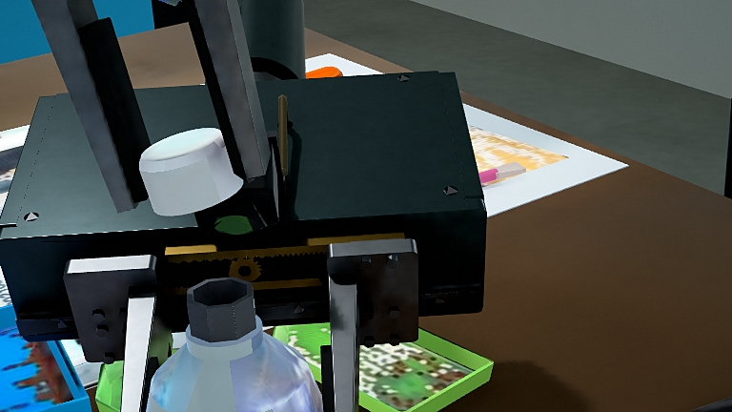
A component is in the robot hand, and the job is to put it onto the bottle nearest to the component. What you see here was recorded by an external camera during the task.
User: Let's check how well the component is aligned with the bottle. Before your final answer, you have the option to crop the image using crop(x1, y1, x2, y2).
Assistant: crop(90, 130, 360, 400)
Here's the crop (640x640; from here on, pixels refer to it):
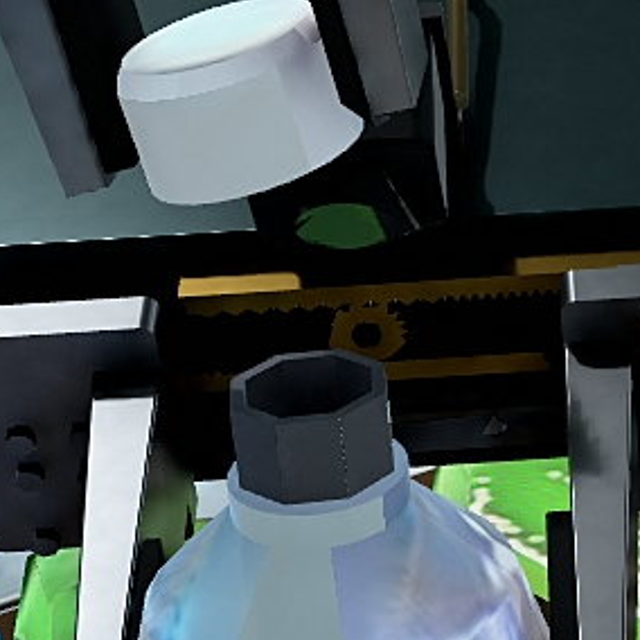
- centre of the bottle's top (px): [307, 385]
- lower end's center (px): [257, 154]
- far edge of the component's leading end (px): [254, 119]
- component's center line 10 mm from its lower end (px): [225, 62]
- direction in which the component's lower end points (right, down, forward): [0.26, 0.89, 0.37]
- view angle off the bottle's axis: 63°
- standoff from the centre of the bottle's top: 2.67 cm
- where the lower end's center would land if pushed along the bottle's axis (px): [286, 393]
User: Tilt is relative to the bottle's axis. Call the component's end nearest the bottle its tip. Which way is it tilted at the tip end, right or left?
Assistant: right
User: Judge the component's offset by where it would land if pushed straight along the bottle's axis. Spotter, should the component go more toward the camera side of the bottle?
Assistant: No
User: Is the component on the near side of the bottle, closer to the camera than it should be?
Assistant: Yes
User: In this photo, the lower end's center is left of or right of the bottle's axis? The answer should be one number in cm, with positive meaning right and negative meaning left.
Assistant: -0.22
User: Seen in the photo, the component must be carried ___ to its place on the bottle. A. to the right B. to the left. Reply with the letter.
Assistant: A
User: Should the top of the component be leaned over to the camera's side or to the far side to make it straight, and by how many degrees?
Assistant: To the camera's side, 3 degrees.
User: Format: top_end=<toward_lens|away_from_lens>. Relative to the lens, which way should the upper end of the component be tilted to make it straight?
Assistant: top_end=toward_lens
